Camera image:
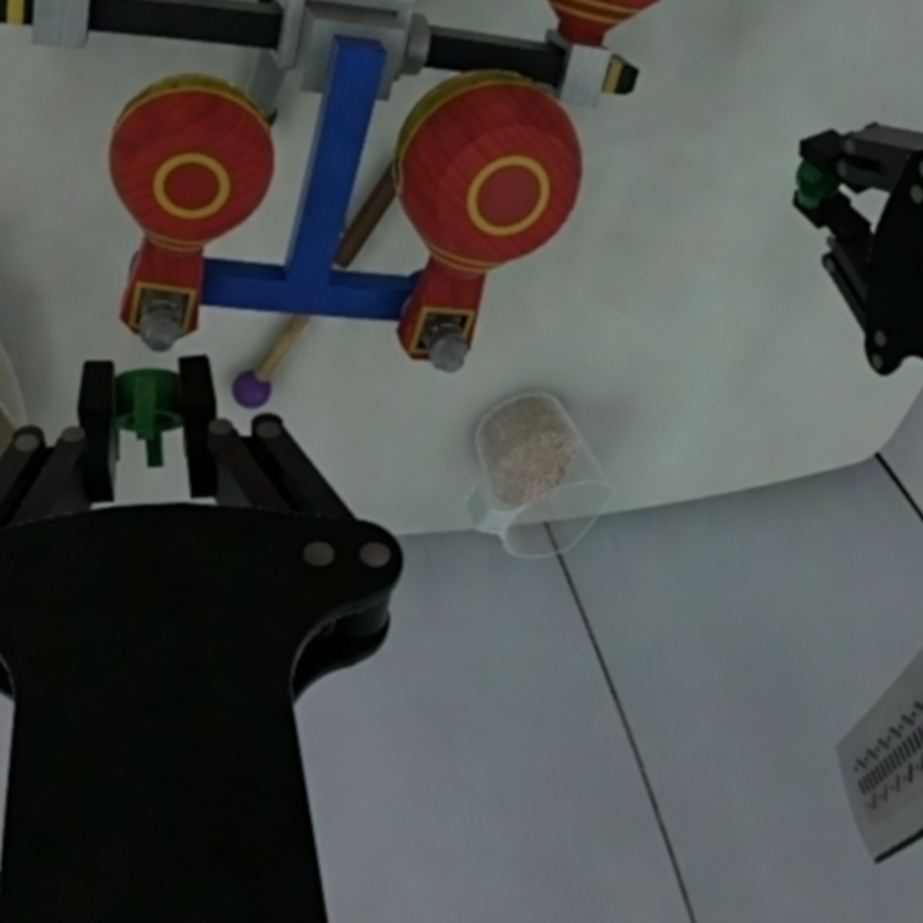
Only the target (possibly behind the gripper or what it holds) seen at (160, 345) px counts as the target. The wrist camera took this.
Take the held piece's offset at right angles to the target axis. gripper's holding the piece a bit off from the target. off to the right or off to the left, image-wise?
to the left
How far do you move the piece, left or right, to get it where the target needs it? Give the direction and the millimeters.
3 mm right
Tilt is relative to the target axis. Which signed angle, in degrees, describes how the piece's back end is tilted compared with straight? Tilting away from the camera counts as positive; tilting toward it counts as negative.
+26°
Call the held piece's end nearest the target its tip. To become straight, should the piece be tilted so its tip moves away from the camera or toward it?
It should be tilted so its tip moves away from the camera.
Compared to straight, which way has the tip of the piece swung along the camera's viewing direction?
Toward the camera
